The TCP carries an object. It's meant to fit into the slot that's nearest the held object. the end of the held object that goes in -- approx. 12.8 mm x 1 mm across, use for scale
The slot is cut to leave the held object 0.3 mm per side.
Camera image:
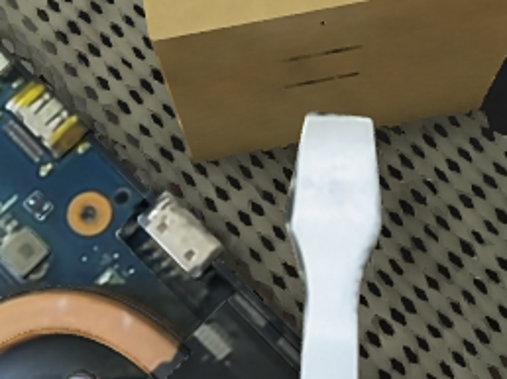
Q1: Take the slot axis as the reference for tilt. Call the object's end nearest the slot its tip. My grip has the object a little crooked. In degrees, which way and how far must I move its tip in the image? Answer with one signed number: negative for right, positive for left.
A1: 13°
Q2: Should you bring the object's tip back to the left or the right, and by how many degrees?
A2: The left, 13°
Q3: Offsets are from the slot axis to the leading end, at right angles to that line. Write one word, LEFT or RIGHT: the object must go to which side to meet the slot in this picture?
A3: LEFT
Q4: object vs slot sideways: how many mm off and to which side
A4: 0.8 mm, right
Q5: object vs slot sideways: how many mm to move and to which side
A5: 0.8 mm, left
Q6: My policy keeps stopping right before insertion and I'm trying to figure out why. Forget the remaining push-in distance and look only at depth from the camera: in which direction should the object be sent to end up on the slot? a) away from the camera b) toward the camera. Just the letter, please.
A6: a
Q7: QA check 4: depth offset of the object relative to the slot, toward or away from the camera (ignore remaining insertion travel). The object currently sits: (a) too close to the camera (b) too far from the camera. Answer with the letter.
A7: a
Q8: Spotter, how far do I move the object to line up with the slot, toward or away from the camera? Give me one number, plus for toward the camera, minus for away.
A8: -3.6 mm
